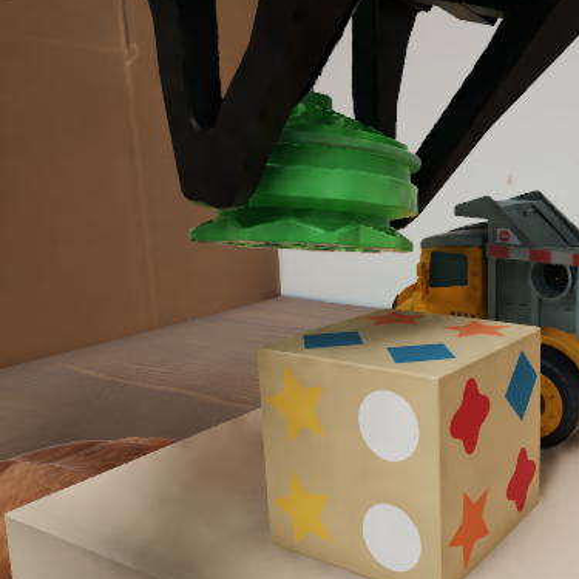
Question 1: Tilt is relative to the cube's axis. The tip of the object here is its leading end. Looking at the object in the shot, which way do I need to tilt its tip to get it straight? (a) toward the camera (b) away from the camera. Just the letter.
b

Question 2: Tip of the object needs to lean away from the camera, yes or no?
Yes

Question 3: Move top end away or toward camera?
toward

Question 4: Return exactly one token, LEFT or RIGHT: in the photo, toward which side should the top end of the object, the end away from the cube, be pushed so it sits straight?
LEFT

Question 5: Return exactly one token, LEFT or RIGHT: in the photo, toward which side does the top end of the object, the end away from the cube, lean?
RIGHT

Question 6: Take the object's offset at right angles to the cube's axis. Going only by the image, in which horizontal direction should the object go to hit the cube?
Rightward
